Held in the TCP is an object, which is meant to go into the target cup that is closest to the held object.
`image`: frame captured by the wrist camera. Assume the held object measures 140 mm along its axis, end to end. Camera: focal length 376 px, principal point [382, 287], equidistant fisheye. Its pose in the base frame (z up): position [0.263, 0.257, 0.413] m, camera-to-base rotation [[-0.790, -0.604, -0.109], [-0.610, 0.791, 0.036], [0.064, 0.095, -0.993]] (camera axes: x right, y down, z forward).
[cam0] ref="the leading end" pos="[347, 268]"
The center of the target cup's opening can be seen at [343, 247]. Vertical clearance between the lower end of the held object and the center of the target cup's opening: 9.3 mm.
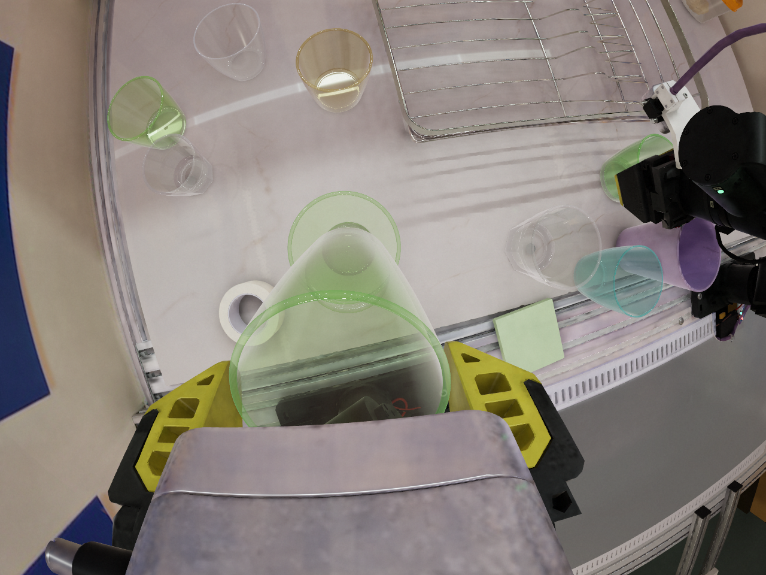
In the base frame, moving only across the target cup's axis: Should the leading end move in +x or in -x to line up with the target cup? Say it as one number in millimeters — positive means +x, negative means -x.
+11.7
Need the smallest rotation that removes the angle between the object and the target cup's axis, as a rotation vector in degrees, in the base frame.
[13, 10, 0]
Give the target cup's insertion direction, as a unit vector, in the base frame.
[0.00, 0.00, -1.00]
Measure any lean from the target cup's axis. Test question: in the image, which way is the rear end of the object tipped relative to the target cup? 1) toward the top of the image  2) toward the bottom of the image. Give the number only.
2
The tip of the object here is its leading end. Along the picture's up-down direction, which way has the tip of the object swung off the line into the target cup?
Upward
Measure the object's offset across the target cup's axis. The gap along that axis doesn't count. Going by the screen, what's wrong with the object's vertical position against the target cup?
It's low
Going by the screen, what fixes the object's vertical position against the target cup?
Bring it higher
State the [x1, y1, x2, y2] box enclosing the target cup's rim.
[291, 194, 397, 300]
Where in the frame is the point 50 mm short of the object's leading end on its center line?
[345, 297]
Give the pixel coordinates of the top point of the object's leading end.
[347, 226]
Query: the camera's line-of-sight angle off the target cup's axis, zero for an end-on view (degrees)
2°
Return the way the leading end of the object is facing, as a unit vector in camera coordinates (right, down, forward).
[-0.06, -0.38, 0.92]
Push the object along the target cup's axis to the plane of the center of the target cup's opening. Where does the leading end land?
[348, 268]
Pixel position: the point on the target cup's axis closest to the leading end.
[343, 247]
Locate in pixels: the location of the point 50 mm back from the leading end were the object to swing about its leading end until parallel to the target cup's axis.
[345, 272]
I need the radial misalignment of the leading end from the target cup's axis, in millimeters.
15.3 mm
